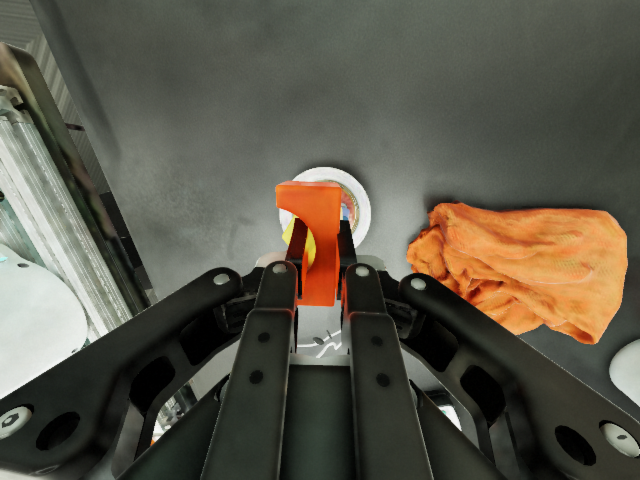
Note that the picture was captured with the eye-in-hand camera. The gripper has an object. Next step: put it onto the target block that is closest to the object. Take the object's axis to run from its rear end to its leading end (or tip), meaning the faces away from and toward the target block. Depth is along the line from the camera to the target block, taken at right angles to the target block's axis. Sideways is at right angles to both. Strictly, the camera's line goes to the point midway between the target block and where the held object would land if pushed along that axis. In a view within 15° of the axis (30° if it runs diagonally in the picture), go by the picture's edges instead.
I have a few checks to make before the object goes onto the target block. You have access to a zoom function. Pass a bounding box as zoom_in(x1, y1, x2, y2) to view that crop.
zoom_in(240, 150, 390, 300)
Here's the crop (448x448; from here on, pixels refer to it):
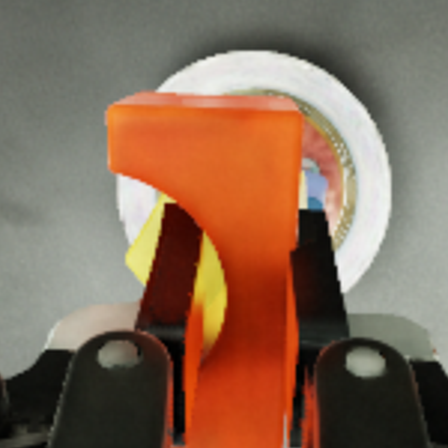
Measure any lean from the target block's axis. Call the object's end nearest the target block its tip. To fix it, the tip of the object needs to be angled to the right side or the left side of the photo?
It needs to be angled to the right side.
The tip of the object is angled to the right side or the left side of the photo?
It is angled to the left side.
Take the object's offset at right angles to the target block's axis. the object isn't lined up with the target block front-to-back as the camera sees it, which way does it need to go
back, away from the camera
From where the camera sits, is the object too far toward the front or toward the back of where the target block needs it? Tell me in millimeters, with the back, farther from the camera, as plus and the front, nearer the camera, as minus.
-5.3 mm
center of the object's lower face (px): (210, 250)
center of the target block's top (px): (216, 257)
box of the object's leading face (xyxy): [136, 90, 294, 391]
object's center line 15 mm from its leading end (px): (206, 274)
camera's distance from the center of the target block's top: 15.6 cm
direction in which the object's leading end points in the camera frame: [0.02, -0.30, 0.95]
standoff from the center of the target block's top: 14.1 mm
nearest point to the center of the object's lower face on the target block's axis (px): (204, 276)
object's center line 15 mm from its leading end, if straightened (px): (196, 272)
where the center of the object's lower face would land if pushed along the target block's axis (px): (221, 233)
